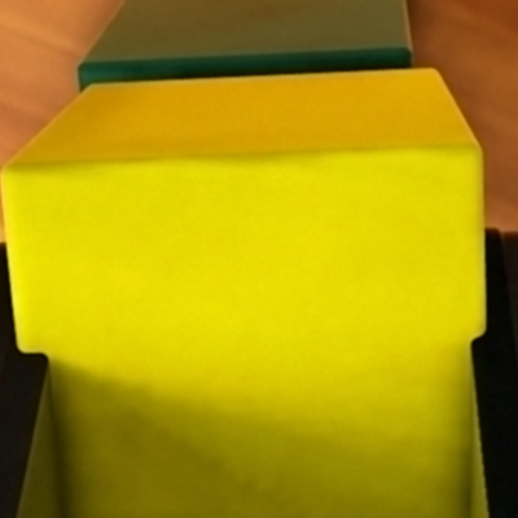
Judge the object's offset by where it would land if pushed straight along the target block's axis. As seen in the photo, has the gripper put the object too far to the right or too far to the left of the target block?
It has put it too far to the right.

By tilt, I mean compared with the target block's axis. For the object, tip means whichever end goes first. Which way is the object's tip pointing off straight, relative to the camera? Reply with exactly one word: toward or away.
away

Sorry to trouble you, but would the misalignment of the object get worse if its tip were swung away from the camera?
Yes
